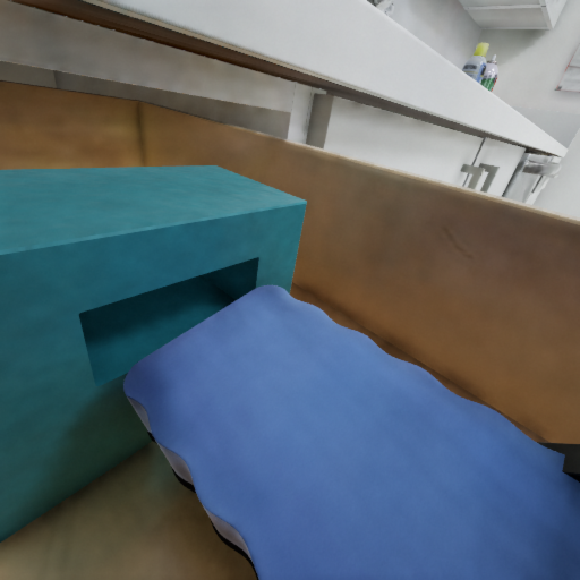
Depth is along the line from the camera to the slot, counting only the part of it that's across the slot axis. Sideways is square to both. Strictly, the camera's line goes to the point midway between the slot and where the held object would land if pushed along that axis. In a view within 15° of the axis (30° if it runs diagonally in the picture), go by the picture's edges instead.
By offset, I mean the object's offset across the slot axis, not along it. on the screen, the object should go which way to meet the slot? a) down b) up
b
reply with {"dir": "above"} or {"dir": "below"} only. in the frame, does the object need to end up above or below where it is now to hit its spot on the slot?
{"dir": "above"}
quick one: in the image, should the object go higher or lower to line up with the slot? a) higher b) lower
a
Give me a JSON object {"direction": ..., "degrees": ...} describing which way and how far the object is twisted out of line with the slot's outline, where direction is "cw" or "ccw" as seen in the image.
{"direction": "ccw", "degrees": 11}
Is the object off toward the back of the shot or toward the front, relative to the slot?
Toward the back
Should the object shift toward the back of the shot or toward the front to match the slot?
Toward the front
